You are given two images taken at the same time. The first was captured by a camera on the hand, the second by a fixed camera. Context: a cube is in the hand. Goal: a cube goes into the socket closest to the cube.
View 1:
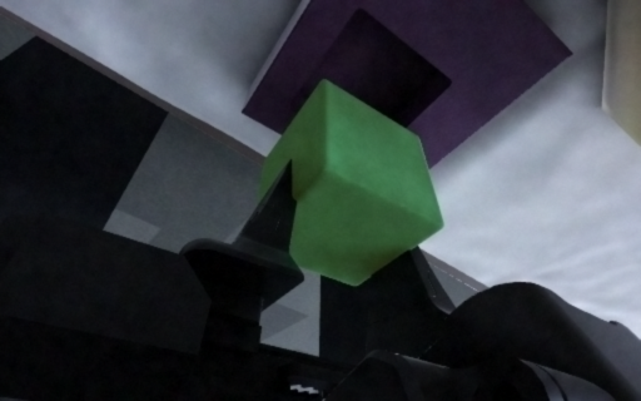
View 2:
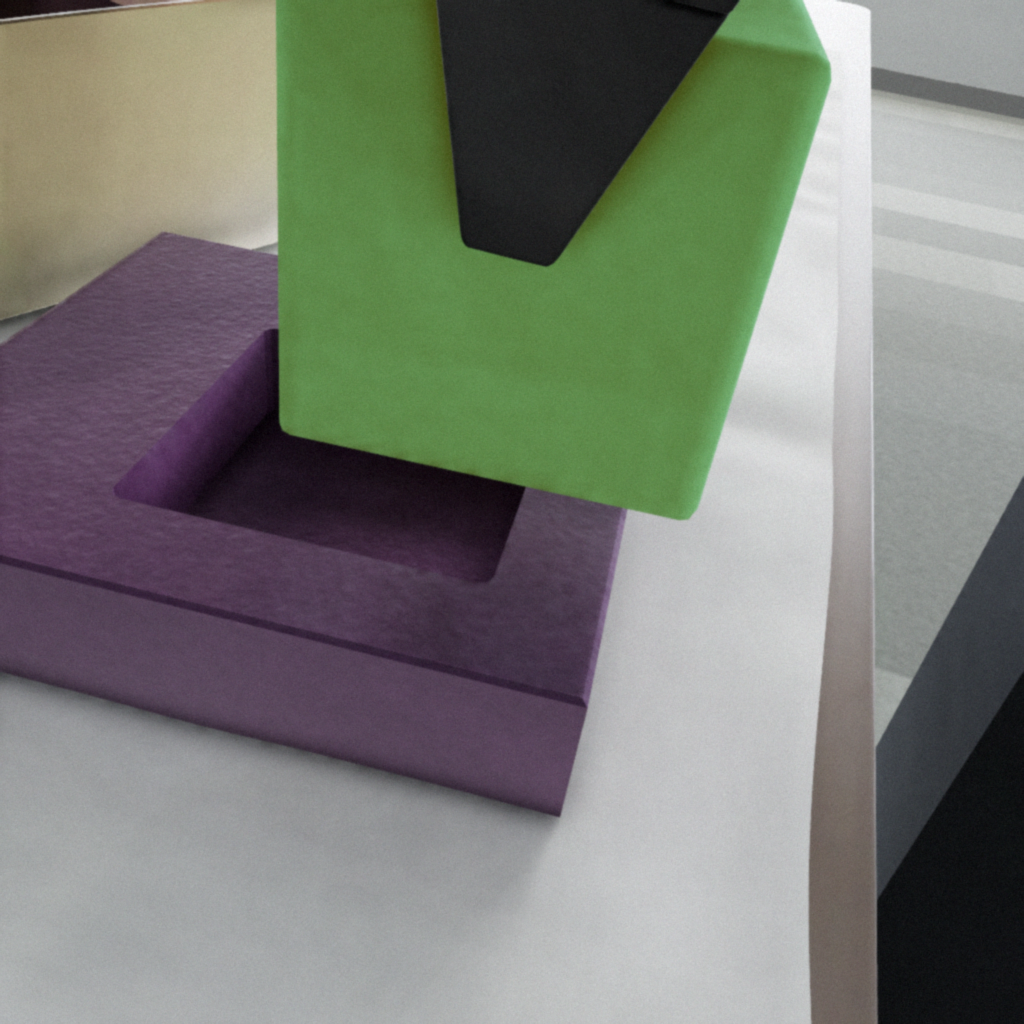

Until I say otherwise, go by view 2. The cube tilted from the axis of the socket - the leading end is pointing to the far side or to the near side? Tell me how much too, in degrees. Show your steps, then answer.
If it were straight, the cube would be seen about 60° from end-on
It's seen about 61° from end-on
Its rear end leans 61 - 60 = 1° to the far side, so its leading end points to the near side
Final answer: 1° to the near side

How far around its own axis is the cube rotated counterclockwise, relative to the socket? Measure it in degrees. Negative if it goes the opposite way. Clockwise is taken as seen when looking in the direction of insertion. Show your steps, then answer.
Across its leading end, its midline runs from [343, 346] to [697, 421]
Matched to the socket, that would run from [345, 344] to [697, 423]
So it's rolled about 2° counterclockwise
Final answer: 2

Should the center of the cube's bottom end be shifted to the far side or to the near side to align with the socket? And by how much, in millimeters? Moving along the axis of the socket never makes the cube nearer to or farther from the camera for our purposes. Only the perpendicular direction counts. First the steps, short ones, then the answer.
View 2: leading end at [518, 383], socket at [361, 435]
View 1: leading end at [339, 148], socket at [367, 95]
Let g be the gap along the axis, d the offset away from view 2's camera, and s the offset to the right in view 2
s ≈ 25.6 mm
In view 2 it looks 9.6 mm out along the axis: 0.83 g + 0.55 d - 0.05 s = 9.6
In view 1 it looks -18.8 mm across the axis (right is positive): 0.82 d - 0.57 s = -18.8
Solving: g = 16.5 mm, d = -5.1 mm
Final answer: 5.1 mm to the far side

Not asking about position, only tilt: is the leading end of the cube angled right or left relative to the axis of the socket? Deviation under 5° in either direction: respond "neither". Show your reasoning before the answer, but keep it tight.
Leading end at [518, 383]
10 mm back along its center line: [527, 328]
If it were straight, that would be at [526, 328]
The difference has a component of 1.0 px right
At about 6.33 px/mm, that's 1.0 / 6.33 = 0.2 mm
Its rear end leans asin(0.2 / 10) = 1° that way, so its leading end points left
Final answer: neither

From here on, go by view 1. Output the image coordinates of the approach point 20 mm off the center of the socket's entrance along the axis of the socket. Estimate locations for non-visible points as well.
[370, 117]

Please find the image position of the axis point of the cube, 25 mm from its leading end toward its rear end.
[340, 181]

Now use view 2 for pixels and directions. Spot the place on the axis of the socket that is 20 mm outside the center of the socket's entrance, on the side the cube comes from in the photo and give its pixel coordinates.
[365, 333]

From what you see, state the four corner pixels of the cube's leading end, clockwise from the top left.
[394, 279], [701, 342], [691, 528], [276, 437]

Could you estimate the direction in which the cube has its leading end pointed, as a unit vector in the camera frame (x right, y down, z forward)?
[-0.14, 0.79, 0.59]

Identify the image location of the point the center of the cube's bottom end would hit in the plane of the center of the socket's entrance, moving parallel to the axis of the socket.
[506, 465]

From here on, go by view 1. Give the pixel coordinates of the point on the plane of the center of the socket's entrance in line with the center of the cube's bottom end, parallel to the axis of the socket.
[338, 130]

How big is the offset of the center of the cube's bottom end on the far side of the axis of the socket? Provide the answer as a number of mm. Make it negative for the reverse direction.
19.7

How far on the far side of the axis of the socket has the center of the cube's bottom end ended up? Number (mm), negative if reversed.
19.7
